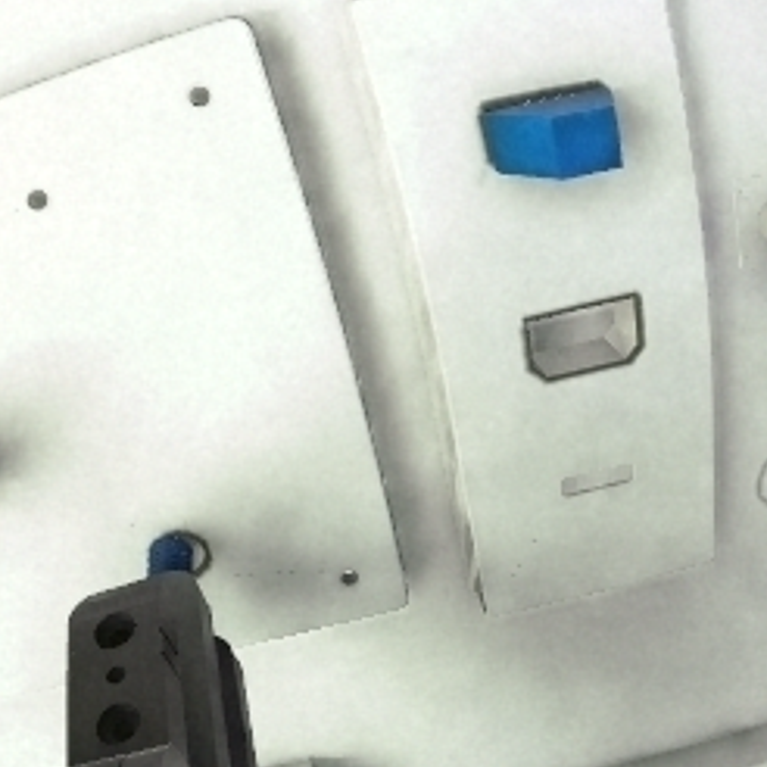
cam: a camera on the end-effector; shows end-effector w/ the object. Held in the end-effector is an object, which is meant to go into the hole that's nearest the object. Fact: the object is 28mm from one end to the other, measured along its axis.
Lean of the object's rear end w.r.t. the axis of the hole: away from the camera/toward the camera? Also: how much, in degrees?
Hard to tell from this view: probably between 11° away and 42° away. A closer look or another angle would help.

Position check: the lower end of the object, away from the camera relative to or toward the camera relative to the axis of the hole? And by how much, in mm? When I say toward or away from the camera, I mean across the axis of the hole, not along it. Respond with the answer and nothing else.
toward, 3.2 mm

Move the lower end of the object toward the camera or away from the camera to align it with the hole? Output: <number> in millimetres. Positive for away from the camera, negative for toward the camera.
3.2

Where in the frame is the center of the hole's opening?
(179, 557)

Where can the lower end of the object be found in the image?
(171, 549)

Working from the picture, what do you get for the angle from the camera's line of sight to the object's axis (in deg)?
48°

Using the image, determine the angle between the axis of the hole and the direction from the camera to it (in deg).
34°

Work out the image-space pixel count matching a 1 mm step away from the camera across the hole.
4.5

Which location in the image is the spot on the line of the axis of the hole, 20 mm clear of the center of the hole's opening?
(173, 623)
